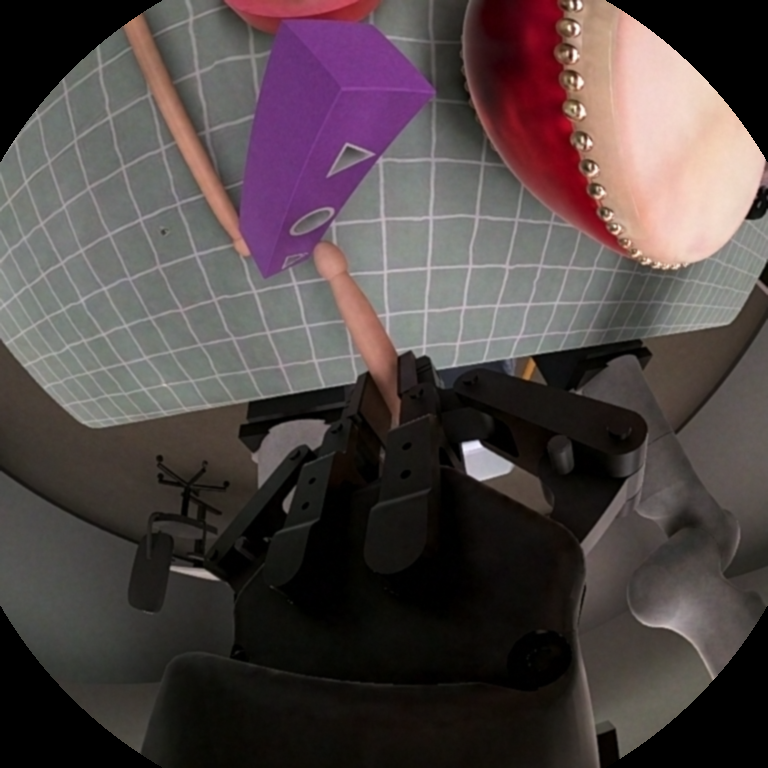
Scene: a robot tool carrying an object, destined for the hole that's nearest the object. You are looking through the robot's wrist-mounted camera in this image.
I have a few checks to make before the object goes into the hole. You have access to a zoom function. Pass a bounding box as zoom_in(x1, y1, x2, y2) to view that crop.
zoom_in(240, 150, 420, 330)
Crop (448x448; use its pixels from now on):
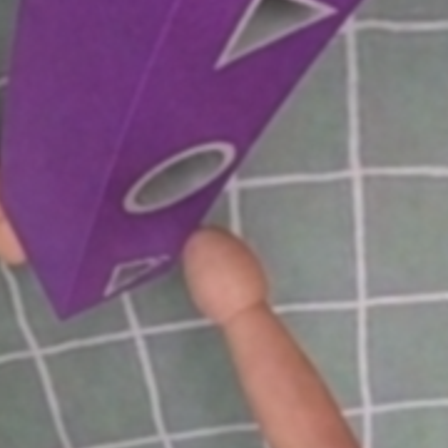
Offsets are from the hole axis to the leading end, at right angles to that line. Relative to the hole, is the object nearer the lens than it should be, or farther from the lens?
Farther
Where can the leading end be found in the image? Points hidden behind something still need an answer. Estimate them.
(200, 231)
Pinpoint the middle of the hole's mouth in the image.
(179, 178)
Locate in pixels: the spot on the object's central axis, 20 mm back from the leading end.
(247, 319)
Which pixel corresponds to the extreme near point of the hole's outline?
(171, 163)
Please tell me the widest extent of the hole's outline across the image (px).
102
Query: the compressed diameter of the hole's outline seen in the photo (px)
33
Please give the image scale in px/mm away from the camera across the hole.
1.8
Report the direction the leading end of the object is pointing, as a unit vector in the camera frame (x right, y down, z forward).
[-0.46, -0.88, -0.14]
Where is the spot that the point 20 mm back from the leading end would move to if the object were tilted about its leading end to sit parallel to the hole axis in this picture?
(249, 319)
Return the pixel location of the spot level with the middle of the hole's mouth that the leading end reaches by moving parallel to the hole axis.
(180, 194)
